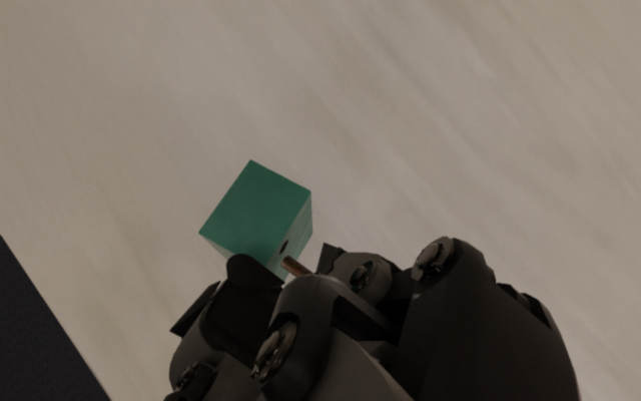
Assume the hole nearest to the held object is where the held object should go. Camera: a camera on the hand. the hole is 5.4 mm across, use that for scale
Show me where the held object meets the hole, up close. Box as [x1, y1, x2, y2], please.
[250, 190, 360, 300]
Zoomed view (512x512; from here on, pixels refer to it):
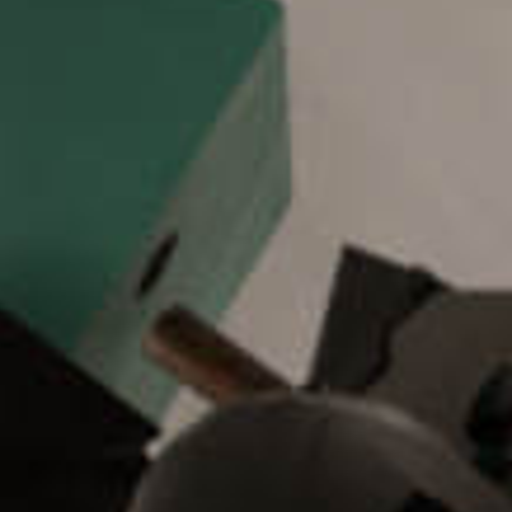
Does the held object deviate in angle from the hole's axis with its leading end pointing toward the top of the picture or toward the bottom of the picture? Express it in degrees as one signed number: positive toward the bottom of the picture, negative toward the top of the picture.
-6
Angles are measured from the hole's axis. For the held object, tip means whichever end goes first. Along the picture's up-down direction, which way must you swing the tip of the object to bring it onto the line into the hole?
Downward
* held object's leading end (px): (158, 326)
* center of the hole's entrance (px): (157, 265)
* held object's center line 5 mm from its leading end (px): (208, 362)
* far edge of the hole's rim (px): (162, 269)
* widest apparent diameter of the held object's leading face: 61 px
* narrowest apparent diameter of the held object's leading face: 15 px
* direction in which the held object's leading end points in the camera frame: [-0.81, -0.53, 0.25]
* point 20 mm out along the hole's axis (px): (375, 388)
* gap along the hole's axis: 2.7 mm
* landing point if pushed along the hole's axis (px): (129, 309)
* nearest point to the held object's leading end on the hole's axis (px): (185, 281)
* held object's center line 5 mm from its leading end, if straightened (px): (212, 357)
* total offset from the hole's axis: 4.2 mm
